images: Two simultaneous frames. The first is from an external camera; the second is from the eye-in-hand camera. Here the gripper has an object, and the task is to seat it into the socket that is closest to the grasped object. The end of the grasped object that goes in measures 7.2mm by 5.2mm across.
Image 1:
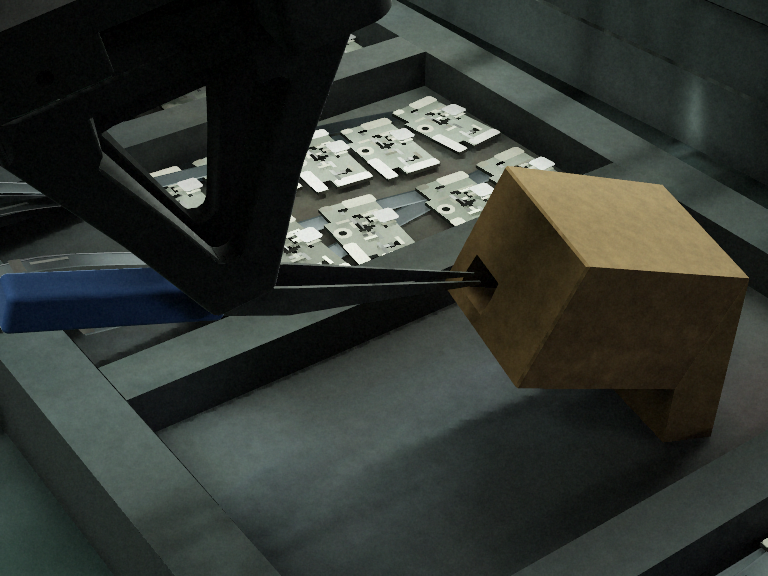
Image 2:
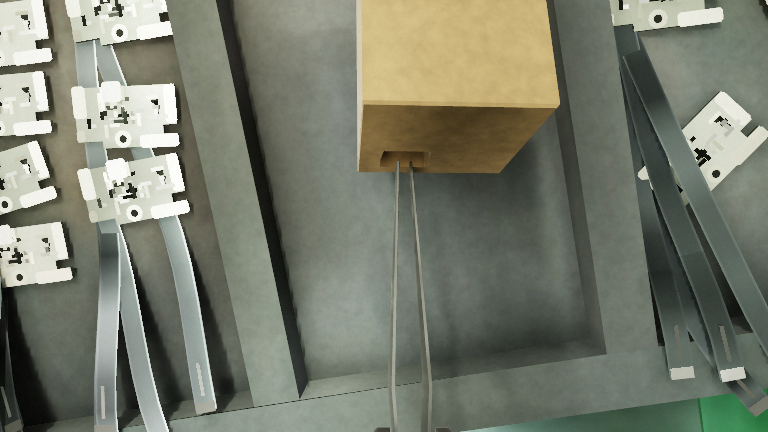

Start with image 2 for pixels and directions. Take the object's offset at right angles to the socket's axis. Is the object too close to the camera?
Yes.

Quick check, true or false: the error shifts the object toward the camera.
True

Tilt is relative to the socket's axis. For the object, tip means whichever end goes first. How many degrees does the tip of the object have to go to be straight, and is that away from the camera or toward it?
7°, away from the camera
